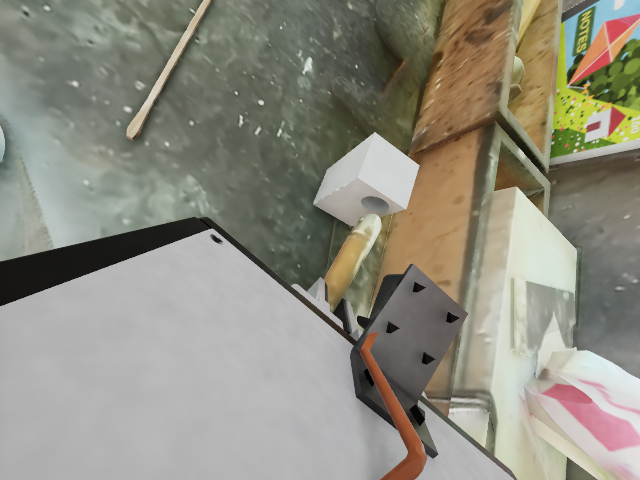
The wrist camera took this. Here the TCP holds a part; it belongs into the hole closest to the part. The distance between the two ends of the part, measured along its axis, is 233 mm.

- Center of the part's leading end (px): [373, 217]
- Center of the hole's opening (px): [374, 204]
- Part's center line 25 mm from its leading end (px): [359, 243]
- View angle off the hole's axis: 62 deg
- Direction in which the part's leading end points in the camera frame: [0.50, -0.81, 0.30]
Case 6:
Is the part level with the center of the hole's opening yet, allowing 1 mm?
No
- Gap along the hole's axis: 12 mm
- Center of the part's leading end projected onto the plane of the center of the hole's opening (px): [378, 204]
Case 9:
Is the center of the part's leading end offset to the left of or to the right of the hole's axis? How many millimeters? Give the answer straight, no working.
Right, 3 mm
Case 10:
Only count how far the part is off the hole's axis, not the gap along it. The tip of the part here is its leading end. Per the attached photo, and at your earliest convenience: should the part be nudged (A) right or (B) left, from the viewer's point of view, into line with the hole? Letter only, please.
B
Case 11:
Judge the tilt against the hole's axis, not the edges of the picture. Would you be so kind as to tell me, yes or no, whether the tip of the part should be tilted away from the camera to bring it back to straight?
No
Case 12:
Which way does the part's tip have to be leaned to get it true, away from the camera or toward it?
Toward
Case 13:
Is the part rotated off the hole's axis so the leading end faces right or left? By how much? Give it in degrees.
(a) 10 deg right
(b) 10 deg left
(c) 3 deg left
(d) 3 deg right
a
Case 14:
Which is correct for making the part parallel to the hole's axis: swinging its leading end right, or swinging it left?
Left
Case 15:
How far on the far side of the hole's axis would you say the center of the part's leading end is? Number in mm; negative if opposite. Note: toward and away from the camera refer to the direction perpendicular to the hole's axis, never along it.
-1
